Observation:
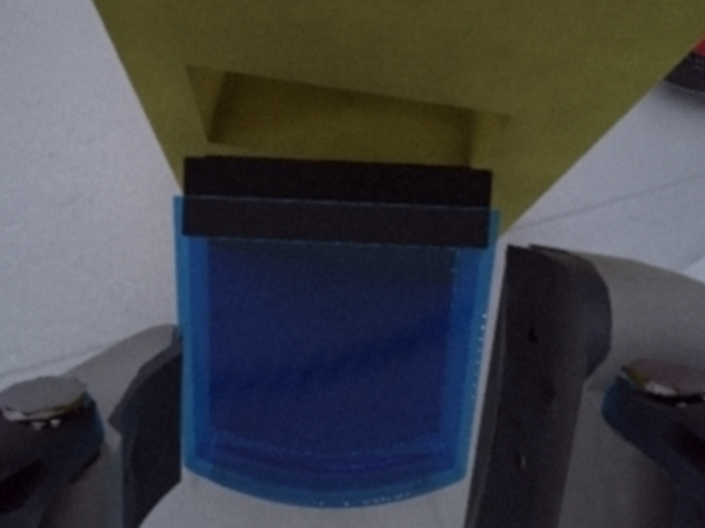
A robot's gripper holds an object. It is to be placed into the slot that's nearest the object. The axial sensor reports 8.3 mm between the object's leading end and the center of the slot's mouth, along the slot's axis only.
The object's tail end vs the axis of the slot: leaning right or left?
right

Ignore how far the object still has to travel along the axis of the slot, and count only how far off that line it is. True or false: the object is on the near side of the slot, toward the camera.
True

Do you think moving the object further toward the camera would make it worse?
Yes

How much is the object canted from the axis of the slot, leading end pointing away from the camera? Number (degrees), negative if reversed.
-23

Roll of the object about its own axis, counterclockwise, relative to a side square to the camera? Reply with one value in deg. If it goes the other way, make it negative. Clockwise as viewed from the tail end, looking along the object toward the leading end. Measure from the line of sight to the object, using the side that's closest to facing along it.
-2

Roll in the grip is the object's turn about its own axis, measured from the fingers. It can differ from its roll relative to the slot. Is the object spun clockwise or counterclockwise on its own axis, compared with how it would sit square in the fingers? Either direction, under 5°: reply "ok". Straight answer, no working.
ok
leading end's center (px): (337, 163)
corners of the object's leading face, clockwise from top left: (182, 152), (494, 165), (463, 173), (207, 162)
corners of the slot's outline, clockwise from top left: (183, 64), (515, 115), (469, 183), (207, 142)
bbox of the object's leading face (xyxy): [182, 152, 494, 173]
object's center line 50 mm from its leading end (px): (323, 456)
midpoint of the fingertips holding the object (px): (326, 373)
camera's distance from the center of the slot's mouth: 10.0 cm
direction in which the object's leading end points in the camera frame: [0.04, -1.00, -0.08]
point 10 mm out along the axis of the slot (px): (334, 181)
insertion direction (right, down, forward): [0.15, -0.94, 0.32]
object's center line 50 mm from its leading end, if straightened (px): (286, 487)
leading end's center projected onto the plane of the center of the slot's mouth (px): (343, 120)
